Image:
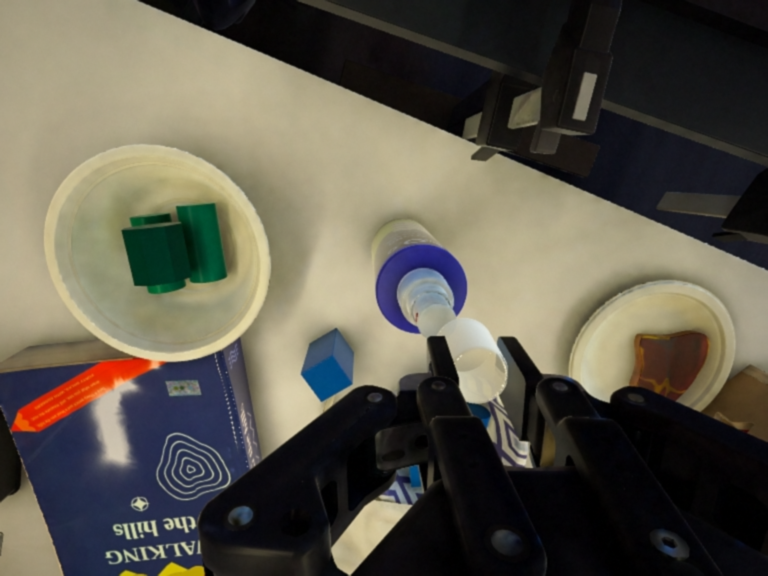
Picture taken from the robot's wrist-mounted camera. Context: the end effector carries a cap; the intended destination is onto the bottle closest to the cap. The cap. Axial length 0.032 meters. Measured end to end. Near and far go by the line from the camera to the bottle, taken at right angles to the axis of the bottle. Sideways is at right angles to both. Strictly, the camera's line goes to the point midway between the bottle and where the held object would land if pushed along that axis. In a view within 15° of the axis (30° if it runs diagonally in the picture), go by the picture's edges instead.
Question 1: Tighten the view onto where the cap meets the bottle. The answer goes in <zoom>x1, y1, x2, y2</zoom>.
<zoom>400, 270, 520, 390</zoom>
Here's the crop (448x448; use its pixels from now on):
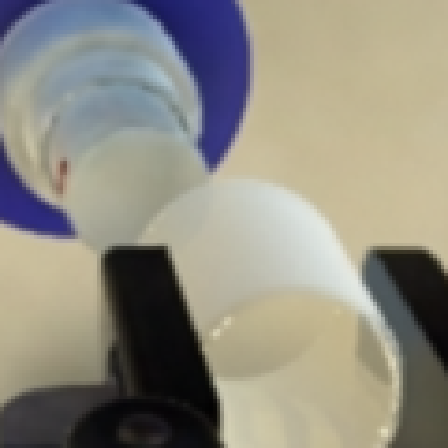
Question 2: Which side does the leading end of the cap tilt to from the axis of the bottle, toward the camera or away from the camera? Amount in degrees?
Away, 4.6°
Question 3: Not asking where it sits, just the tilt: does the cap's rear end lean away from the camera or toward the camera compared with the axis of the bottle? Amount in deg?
Toward, 4.6°
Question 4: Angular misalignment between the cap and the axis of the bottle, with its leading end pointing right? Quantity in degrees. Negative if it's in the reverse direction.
0.8
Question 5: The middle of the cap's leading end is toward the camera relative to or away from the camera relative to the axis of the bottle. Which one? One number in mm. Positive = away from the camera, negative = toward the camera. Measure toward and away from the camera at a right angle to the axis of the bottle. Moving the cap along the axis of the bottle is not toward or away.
11.1
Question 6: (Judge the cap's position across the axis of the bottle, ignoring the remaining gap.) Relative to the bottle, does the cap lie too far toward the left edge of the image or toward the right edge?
It lies too far toward the right edge.
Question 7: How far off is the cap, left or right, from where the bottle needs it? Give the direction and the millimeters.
5.4 mm right
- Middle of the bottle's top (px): (139, 197)
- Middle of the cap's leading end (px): (236, 283)
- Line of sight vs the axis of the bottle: 22.1°
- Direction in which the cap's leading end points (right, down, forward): [0.01, -0.20, 0.98]
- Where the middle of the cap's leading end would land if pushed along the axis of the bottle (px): (220, 255)
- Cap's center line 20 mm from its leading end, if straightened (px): (279, 362)
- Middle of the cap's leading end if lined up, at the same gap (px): (152, 224)
